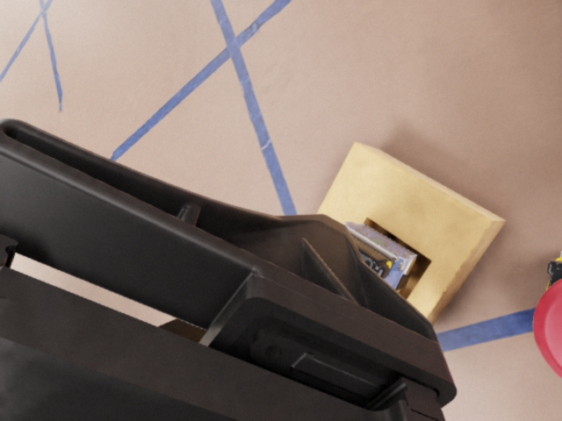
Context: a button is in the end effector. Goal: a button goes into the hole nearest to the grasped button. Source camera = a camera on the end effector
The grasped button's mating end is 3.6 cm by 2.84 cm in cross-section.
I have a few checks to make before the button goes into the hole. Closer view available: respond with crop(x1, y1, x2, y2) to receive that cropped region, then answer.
crop(270, 170, 460, 360)
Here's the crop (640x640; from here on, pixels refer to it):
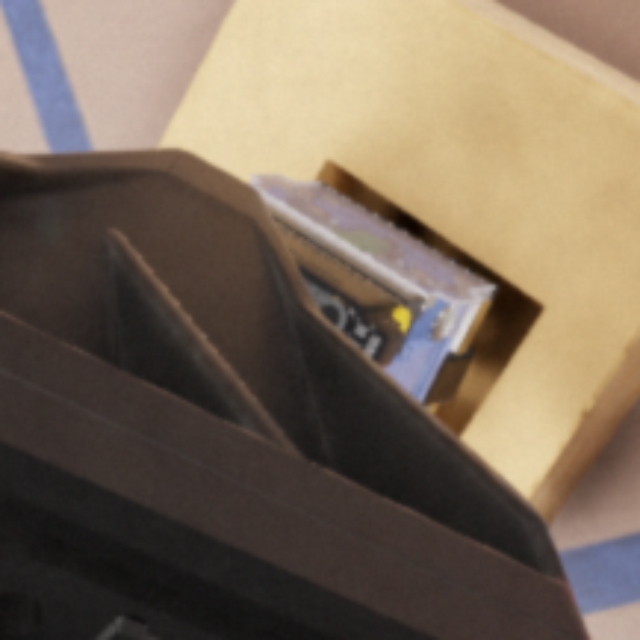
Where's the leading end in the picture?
[368, 314]
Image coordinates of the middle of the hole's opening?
[377, 316]
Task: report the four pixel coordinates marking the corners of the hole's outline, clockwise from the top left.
[327, 157], [545, 306], [430, 483], [231, 324]
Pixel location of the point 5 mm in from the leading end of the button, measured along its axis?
[351, 317]
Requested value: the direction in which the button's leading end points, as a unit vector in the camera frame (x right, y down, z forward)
[0.66, 0.02, 0.75]
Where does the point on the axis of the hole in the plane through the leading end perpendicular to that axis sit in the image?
[372, 317]
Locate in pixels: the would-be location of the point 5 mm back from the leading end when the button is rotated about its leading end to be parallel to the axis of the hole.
[353, 317]
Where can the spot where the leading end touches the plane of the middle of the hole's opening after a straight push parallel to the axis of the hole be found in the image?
[373, 313]
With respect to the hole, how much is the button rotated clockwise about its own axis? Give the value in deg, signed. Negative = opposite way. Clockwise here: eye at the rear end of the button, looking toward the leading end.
-5
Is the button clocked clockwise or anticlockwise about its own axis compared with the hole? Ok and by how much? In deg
anticlockwise, 5 degrees
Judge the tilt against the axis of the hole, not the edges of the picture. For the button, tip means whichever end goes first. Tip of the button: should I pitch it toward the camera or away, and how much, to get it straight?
Away, 4°
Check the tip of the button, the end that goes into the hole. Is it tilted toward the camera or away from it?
Toward the camera
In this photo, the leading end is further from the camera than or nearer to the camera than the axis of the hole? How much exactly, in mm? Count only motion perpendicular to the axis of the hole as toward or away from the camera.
further, 1 mm
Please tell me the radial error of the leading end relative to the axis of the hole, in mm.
1 mm
